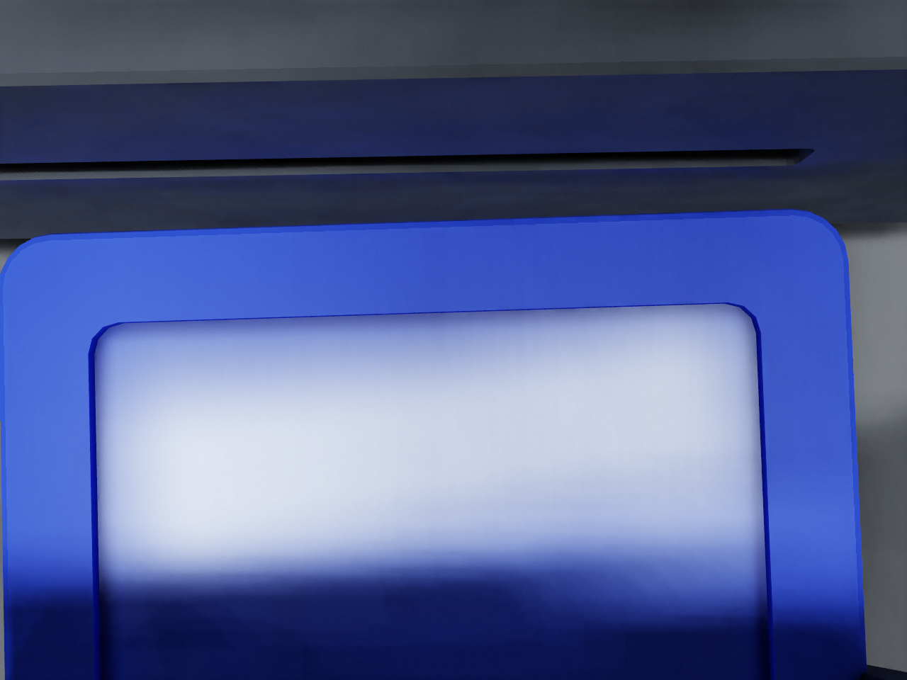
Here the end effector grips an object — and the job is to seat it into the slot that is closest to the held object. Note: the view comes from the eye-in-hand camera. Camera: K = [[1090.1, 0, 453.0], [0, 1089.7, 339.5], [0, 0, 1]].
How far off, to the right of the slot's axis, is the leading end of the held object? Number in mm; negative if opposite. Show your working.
Leading end at [420, 223], slot at [348, 165]
Gap along the axis ≈ 3.3 mm
Pushed straight in, it lands at [419, 183]
Its miss has a component of 71.1 px to the right
Scale that way ≈ 12.58 px/mm
Offset = 71.1 / 12.58 = 5.7 mm
So: +5.7
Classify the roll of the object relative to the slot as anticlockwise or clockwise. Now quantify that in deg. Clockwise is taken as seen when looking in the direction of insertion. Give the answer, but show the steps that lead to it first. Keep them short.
Across its leading end, its midline runs from [19, 236] to [825, 209]
Matched to the slot, that would run from [17, 236] to [824, 210]
So it's rolled about 1° anticlockwise
So: anticlockwise, 1°
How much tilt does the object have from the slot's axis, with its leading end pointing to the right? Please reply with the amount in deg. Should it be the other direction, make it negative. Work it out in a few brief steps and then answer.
Leading end at [420, 223]
30 mm back along its center line: [431, 589]
If it were straight, that would be at [426, 591]
The difference has a component of 5.9 px to the right
At about 12.33 px/mm, that's 5.9 / 12.33 = 0.5 mm
Its back end leans asin(0.5 / 30) = 1° that way, so its leading end points to the left
So: -1
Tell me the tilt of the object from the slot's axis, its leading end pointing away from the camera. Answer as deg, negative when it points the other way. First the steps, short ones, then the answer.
If it were straight, the object would be seen about 80° from end-on
It's seen about 82° from end-on
Its back end leans 82 - 80 = 2° further from the camera, so its leading end points nearer to the camera
So: -2
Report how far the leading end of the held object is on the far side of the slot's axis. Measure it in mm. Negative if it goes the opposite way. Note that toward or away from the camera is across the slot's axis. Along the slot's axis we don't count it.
+6.4
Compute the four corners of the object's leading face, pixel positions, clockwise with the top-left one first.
[8, 233], [834, 205], [816, 213], [30, 240]
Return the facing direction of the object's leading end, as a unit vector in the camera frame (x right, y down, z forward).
[-0.03, -1.00, 0.04]
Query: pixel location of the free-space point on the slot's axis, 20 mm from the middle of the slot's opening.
[351, 427]
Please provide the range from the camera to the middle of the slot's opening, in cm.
8.5 cm
